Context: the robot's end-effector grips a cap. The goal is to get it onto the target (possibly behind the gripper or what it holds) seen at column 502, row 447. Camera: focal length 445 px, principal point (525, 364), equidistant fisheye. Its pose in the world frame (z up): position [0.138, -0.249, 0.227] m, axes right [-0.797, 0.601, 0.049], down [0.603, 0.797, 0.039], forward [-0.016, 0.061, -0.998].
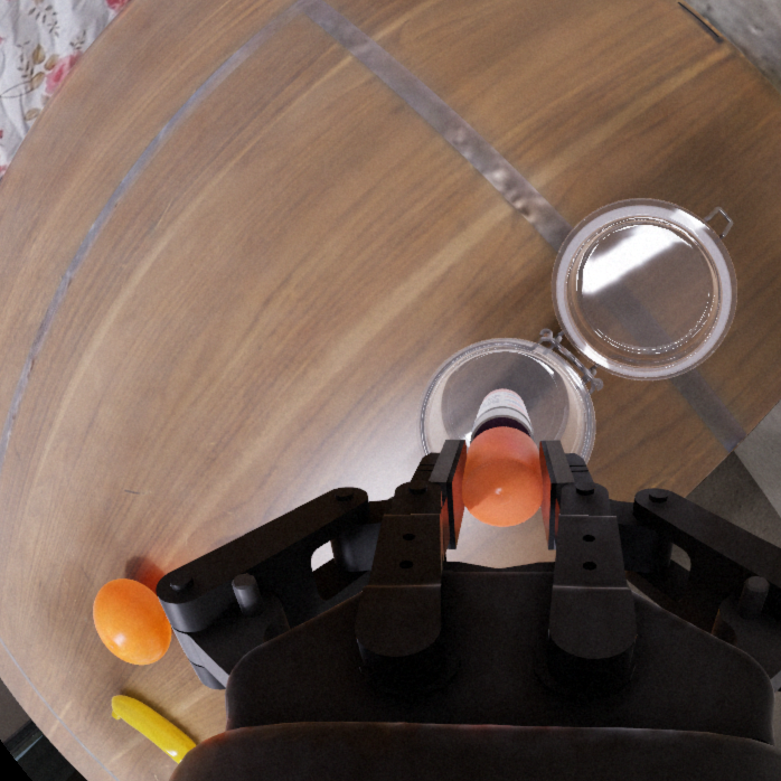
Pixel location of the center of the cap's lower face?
(503, 460)
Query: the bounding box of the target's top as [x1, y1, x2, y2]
[469, 414, 535, 478]
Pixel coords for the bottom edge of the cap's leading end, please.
(503, 491)
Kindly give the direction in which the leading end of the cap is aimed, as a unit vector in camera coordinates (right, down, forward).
[-0.04, -0.26, 0.97]
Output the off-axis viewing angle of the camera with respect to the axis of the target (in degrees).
13
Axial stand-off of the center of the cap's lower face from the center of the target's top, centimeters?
Can't tell exactly from nearly end-on: roughly 0.1 to 1.9 cm. A side view would help.
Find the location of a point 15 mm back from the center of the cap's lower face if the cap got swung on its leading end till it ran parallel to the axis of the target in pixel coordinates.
(503, 471)
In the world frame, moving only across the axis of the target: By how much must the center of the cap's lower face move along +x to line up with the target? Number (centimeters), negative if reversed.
-0.2
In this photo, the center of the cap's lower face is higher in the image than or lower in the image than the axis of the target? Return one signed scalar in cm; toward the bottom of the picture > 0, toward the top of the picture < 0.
+0.4
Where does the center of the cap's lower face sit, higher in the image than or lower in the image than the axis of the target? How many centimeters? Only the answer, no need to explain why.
0.4 cm lower
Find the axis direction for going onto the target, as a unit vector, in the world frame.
[0.00, 0.00, -1.00]
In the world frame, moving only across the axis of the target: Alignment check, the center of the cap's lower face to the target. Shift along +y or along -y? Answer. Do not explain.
-y
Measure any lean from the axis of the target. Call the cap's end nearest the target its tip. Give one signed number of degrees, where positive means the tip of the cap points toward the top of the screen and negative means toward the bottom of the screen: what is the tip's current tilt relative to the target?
13
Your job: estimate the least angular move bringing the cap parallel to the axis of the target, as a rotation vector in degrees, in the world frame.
[10, -8, 0]
